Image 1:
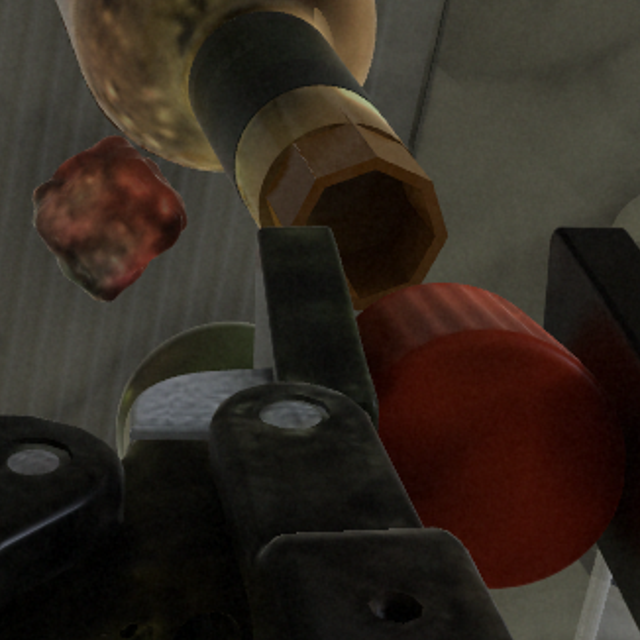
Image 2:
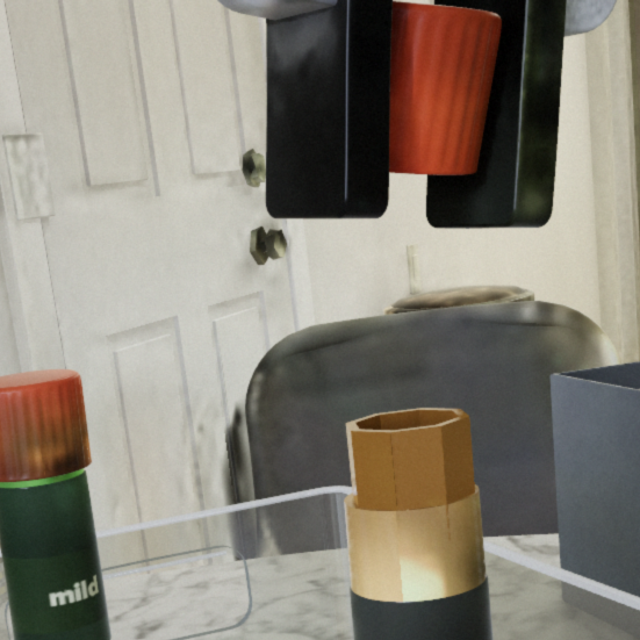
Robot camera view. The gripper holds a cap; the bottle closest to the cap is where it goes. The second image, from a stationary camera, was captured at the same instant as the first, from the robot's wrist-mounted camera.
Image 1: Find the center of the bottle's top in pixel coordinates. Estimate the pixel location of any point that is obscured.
[367, 235]
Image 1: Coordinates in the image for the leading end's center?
[442, 398]
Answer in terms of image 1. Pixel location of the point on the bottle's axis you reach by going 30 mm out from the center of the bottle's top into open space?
[447, 357]
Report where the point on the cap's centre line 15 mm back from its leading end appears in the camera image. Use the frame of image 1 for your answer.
[477, 456]
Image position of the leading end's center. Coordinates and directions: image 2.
[394, 166]
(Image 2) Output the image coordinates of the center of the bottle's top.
[406, 419]
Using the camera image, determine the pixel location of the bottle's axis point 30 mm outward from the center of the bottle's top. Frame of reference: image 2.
[388, 212]
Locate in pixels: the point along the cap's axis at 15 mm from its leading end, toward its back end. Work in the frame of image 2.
[405, 54]
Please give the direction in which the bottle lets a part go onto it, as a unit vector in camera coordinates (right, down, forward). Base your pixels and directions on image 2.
[0.12, 0.95, 0.28]
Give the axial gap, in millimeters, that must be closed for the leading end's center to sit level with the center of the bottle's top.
36.2 mm
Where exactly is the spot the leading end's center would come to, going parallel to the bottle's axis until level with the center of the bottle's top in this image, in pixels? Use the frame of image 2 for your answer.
[415, 416]
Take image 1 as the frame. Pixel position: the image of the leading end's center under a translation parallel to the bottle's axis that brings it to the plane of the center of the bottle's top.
[346, 244]
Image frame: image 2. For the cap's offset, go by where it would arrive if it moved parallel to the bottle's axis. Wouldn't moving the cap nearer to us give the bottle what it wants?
Yes
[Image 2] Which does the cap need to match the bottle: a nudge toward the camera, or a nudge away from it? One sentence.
It needs a nudge toward the camera.
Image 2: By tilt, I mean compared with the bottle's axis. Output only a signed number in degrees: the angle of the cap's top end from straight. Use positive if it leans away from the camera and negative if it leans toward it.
-4.5
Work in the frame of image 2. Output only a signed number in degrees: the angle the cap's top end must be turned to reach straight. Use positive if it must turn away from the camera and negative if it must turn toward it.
4.5
